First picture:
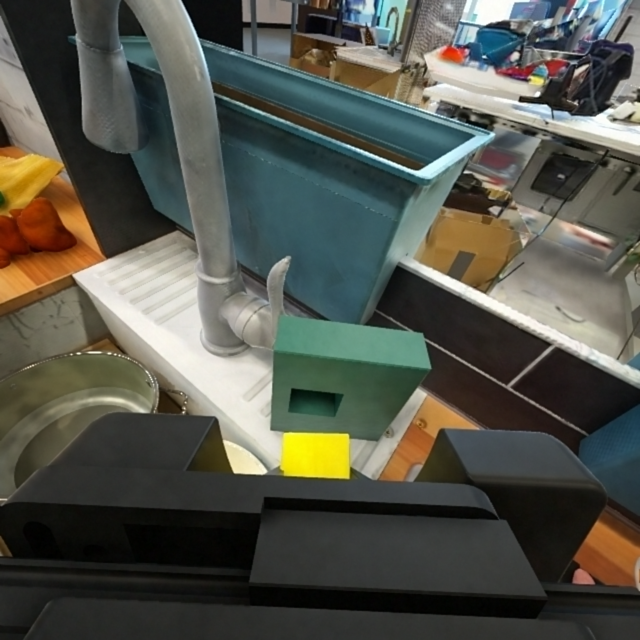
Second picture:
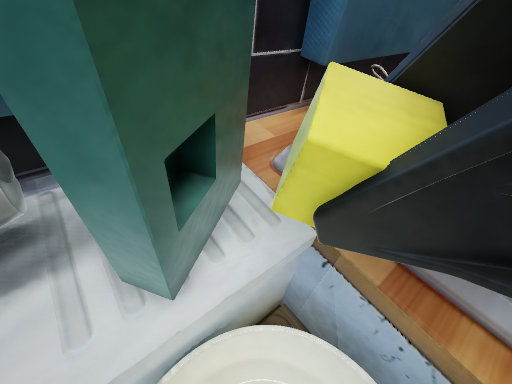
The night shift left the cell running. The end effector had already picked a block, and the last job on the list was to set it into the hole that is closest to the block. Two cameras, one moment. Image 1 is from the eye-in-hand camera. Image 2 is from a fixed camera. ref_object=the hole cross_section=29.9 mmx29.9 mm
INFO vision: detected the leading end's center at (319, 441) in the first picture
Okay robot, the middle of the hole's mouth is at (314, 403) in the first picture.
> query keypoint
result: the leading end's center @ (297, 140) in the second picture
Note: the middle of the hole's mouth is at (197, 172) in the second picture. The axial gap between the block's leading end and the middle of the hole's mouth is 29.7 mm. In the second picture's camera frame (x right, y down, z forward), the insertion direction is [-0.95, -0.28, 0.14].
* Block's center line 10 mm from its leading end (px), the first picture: (318, 463)
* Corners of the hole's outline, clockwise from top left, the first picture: (291, 388), (344, 394), (334, 417), (287, 412)
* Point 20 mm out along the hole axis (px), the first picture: (312, 436)
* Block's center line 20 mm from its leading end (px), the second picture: (369, 168)
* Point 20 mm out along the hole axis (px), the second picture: (253, 188)
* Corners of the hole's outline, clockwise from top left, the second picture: (163, 159), (215, 112), (216, 179), (178, 232)
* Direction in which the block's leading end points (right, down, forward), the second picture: [-0.93, -0.36, 0.02]
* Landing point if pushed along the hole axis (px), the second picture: (194, 114)
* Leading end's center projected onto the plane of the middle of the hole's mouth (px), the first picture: (321, 386)

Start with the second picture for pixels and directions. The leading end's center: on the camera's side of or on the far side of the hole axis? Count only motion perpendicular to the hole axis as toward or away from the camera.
Camera's side

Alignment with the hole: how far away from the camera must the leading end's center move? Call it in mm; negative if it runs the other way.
11

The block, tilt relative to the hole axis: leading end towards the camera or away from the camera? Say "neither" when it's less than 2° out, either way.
Towards

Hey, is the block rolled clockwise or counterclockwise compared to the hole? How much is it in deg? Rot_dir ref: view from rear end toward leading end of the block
Counterclockwise, 13°

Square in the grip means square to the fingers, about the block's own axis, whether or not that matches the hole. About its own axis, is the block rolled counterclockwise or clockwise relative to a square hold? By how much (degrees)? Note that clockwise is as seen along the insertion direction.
Counterclockwise, 7°

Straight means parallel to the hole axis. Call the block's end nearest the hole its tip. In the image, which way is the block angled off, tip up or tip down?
Tip up

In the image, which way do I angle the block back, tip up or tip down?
Tip down
